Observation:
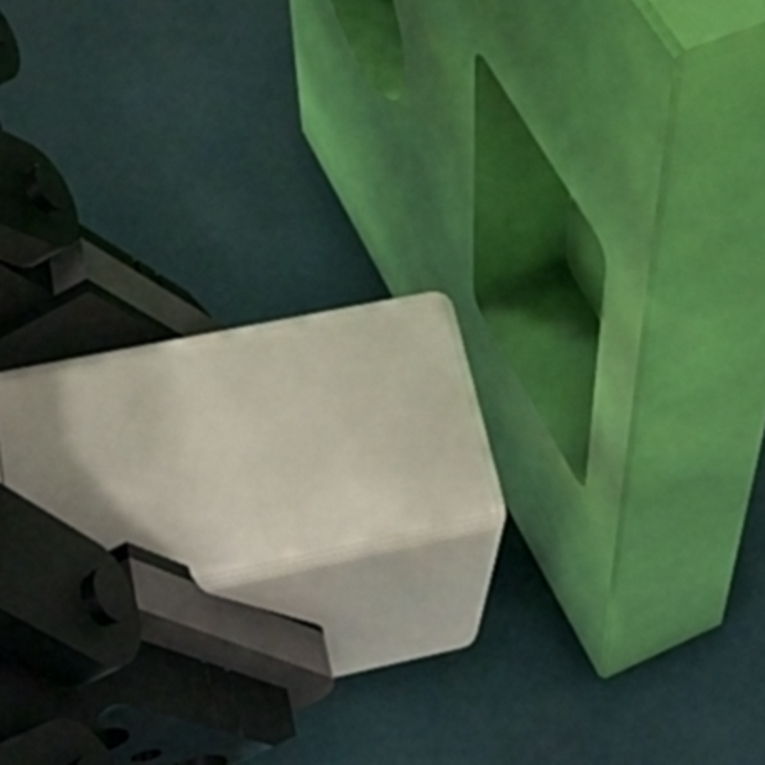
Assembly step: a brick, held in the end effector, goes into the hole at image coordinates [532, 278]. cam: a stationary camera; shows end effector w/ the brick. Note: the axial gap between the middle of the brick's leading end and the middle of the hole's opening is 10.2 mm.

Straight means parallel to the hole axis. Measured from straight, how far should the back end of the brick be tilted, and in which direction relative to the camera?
4.1°, toward the camera
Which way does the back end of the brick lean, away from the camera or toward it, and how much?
Away from the camera, 4.1 degrees.
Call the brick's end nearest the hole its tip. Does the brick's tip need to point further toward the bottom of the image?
No
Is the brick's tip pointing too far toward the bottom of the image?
Yes
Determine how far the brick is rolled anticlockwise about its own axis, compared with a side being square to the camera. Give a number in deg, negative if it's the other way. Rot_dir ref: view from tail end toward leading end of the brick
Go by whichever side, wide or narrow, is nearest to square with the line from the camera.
20.1
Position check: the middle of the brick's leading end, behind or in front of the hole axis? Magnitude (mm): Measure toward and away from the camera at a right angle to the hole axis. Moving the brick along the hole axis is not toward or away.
Behind, 18.6 mm
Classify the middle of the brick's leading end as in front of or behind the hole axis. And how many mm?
Behind, 18.6 mm
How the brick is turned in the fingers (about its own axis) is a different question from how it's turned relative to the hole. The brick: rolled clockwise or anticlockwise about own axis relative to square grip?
Clockwise
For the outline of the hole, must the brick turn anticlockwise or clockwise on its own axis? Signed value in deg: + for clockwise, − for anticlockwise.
-9.5
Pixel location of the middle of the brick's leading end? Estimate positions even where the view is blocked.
[465, 474]
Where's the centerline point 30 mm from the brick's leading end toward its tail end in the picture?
[195, 531]
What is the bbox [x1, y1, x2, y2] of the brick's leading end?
[428, 281, 511, 647]
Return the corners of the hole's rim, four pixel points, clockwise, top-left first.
[474, 43], [607, 251], [584, 494], [473, 300]
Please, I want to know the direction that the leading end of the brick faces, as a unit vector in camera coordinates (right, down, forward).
[0.96, -0.16, 0.23]
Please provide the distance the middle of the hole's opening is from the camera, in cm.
20.6 cm
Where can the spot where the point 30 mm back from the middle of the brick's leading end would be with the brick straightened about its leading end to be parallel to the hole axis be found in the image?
[209, 582]
